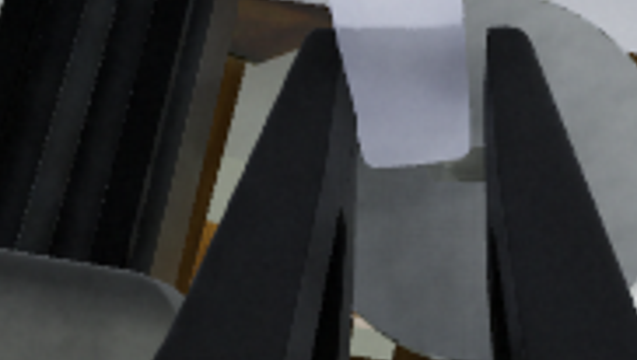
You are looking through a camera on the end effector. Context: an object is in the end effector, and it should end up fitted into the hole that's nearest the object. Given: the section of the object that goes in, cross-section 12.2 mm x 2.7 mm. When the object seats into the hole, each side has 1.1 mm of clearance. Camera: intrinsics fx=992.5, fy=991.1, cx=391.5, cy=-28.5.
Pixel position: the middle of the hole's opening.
(478, 164)

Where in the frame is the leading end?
(416, 158)

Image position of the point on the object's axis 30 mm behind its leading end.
(412, 61)

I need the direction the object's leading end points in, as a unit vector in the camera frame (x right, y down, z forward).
[0.04, 0.46, 0.89]

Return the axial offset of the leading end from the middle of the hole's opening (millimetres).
17.5 mm

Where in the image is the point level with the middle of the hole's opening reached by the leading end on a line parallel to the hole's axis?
(445, 186)

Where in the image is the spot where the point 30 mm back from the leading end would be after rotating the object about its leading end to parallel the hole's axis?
(343, 87)

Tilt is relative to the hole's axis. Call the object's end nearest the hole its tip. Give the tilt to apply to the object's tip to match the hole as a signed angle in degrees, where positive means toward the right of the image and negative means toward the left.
+12°

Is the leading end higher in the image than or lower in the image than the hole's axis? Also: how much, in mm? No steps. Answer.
lower, 2.7 mm

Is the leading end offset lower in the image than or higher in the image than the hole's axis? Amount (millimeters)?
lower, 2.7 mm

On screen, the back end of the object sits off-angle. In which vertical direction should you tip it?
Down

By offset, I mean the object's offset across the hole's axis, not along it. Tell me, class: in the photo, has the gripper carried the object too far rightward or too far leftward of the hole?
It has carried it too far leftward.

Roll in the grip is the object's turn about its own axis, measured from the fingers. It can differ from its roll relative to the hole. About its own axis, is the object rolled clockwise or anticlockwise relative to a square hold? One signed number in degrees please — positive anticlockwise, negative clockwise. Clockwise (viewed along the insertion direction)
6

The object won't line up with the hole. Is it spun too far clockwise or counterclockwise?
It's spun 9° too far counterclockwise.
